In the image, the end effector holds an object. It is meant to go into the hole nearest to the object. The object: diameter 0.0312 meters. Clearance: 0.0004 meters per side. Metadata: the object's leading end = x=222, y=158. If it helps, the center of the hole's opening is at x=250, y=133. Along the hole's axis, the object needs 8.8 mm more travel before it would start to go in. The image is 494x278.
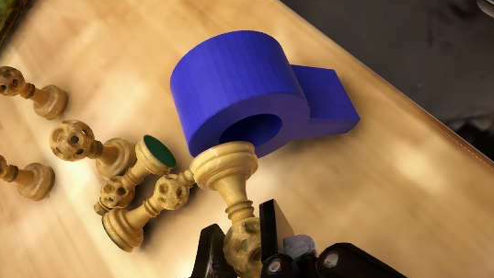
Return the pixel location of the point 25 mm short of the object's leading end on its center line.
x=239, y=207

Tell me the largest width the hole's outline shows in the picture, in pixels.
67 px

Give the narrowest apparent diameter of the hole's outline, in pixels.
31 px

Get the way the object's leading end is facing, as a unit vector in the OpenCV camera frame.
[-0.32, -0.88, 0.35]

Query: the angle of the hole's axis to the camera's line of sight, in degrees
62°

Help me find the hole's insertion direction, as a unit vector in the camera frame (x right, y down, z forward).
[-0.32, -0.86, 0.41]

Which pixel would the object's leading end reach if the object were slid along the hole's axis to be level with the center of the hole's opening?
x=217, y=142

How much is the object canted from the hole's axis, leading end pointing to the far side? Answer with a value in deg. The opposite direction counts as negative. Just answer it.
-4

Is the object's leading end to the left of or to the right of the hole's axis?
Left

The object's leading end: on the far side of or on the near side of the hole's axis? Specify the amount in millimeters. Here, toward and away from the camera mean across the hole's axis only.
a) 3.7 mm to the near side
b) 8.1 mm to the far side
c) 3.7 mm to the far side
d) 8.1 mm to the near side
a
